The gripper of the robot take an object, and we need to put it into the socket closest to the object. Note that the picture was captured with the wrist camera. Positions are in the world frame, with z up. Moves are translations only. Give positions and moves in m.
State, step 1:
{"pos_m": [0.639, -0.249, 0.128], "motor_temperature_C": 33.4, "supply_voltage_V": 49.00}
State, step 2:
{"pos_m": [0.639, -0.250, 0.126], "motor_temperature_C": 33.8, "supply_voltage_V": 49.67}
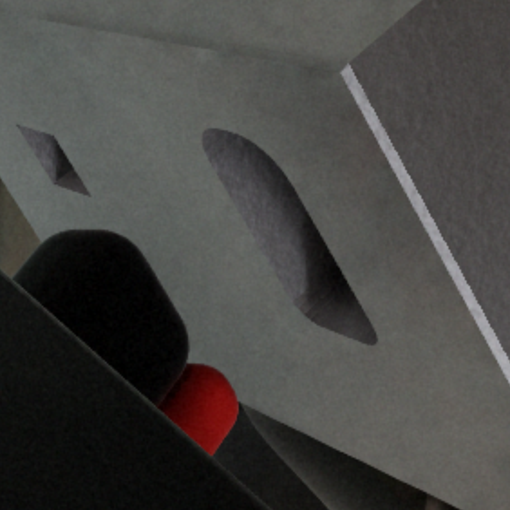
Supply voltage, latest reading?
49.67 V

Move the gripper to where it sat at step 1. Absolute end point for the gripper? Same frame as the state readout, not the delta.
[0.639, -0.249, 0.128]

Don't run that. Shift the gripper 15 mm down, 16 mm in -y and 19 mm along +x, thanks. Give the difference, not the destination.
[0.019, -0.016, -0.015]
